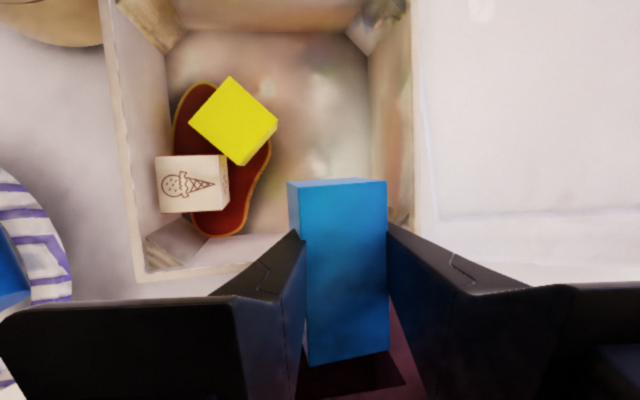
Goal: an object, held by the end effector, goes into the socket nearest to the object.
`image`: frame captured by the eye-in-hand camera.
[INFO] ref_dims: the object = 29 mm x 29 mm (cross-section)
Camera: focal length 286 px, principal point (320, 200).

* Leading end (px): (338, 334)
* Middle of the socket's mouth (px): (339, 355)
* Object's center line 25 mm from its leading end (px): (335, 272)
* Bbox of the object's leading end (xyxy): [295, 309, 391, 368]
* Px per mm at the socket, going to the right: 2.9
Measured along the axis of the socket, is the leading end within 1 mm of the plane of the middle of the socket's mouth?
Yes
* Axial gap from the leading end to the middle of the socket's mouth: 0.06 cm
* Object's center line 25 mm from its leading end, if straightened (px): (334, 271)
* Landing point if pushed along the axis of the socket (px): (338, 335)
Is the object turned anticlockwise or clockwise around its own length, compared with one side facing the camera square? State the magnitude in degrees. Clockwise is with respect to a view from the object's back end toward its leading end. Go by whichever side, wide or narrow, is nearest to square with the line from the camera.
16 degrees anticlockwise
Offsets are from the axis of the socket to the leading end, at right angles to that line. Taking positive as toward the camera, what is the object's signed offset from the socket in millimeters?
-11.4 mm
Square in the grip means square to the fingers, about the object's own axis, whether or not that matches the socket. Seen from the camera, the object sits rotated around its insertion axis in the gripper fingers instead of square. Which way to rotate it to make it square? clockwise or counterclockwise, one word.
clockwise
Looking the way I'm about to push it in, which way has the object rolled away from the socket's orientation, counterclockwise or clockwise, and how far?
Counterclockwise, 7°.
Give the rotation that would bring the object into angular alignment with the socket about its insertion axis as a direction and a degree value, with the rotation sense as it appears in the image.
clockwise 7 deg
